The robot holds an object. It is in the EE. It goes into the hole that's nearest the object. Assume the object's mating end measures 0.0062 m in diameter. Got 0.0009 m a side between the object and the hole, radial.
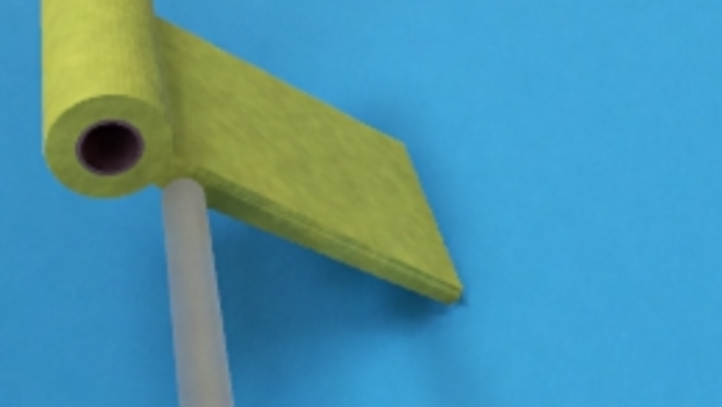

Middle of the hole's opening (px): (109, 147)
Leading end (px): (182, 195)
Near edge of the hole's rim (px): (106, 123)
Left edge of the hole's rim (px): (79, 151)
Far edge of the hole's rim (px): (113, 171)
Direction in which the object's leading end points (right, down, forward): [-0.16, -0.42, 0.89]
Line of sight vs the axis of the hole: 36°
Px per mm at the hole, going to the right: 7.4
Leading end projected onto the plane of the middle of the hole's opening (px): (181, 189)
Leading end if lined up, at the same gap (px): (110, 153)
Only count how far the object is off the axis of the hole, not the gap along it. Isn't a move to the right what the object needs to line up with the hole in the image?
No
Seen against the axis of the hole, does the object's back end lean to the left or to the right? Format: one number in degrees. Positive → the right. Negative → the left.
-1
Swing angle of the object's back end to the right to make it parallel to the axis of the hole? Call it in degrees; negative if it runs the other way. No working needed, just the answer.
1
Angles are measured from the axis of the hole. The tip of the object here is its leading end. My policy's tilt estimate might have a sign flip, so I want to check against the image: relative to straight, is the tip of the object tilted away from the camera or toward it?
The tip is tilted away from the camera.
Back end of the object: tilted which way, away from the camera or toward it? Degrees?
Toward the camera, 6°
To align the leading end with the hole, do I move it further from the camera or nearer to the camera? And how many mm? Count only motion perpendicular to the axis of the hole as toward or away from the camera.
Nearer, 8.8 mm
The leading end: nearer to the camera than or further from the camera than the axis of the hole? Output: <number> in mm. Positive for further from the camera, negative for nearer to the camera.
8.8
